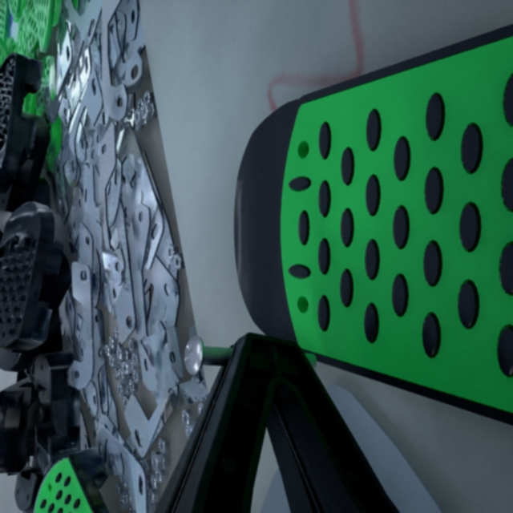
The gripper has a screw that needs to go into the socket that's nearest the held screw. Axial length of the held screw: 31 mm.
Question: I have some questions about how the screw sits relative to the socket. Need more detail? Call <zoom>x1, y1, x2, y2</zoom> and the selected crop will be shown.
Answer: <zoom>140, 250, 360, 470</zoom>
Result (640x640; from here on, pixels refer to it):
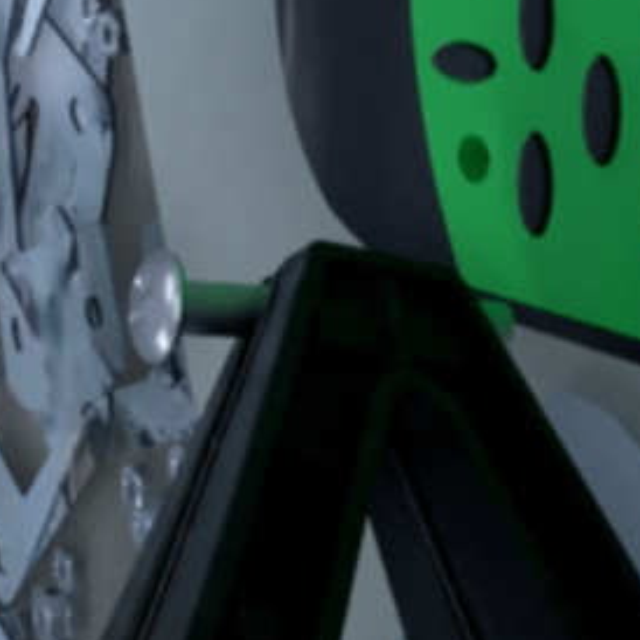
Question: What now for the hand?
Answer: Tilt the screw's rear end 11.3° toward the bottom of the picture and 3.5° to the near side, pivoting on its leading end. Shift the screw 13.9 mm toward the top of the picture and 5.5 mm to the far side. Then guide it straight in.
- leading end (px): x=500, y=326
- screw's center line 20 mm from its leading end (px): x=278, y=313
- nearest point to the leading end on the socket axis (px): x=432, y=163
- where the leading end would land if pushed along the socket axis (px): x=542, y=318
